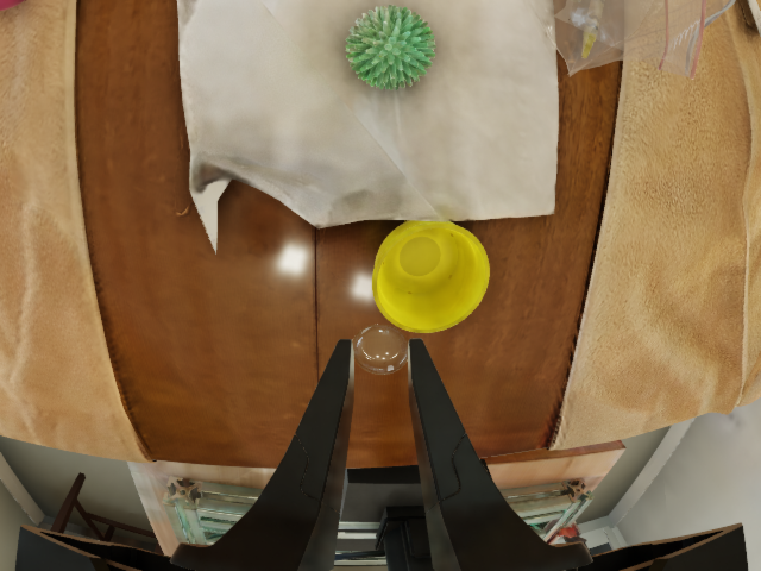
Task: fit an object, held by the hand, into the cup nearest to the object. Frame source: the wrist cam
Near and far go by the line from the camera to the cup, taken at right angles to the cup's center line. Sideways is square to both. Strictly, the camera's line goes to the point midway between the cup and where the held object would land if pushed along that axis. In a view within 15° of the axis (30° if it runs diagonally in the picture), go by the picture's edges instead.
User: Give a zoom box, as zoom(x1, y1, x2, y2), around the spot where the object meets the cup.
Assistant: zoom(150, 80, 590, 520)
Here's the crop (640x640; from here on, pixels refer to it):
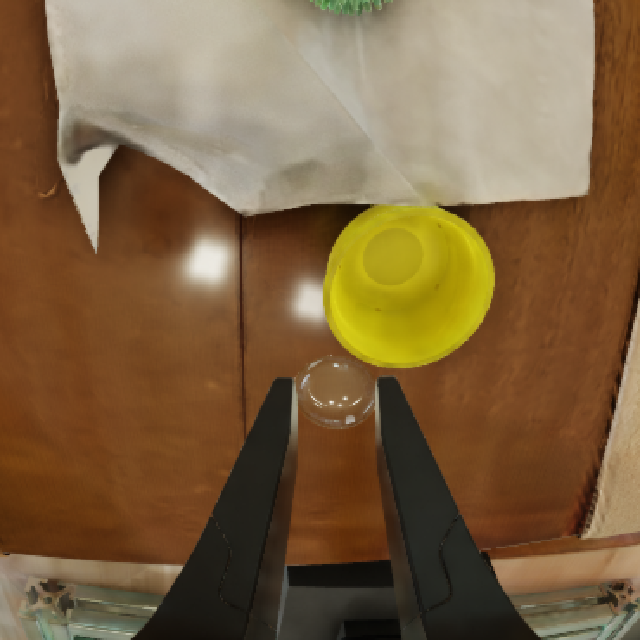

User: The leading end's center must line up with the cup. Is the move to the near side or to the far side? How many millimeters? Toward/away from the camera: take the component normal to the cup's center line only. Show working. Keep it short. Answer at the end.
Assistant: Leading end at x=335, y=385, cup at x=412, y=293
Gap along the axis ≈ 63.0 mm
Pushed straight in, it lands at x=314, y=275
Its miss has a component of 51.8 px to the near side
Scale that way ≈ 2.76 px/mm
Offset = 51.8 / 2.76 = 18.8 mm
Final answer: 18.8 mm to the far side

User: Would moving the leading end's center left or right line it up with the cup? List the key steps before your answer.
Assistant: Leading end at x=335, y=385, cup at x=412, y=293
Gap along the axis ≈ 63.0 mm
Pushed straight in, it lands at x=314, y=275
Its miss has a component of 85.2 px left
Scale that way ≈ 3.06 px/mm
Offset = 85.2 / 3.06 = 27.8 mm
Final answer: right

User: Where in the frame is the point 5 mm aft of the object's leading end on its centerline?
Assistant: x=336, y=398

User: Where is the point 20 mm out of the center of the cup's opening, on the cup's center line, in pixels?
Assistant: x=426, y=321

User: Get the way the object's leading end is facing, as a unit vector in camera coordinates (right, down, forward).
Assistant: [-0.05, -0.43, 0.90]

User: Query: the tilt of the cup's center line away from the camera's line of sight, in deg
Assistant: 29

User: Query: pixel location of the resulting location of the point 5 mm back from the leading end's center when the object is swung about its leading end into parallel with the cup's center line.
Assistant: x=338, y=398

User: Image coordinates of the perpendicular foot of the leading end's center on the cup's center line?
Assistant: x=469, y=403
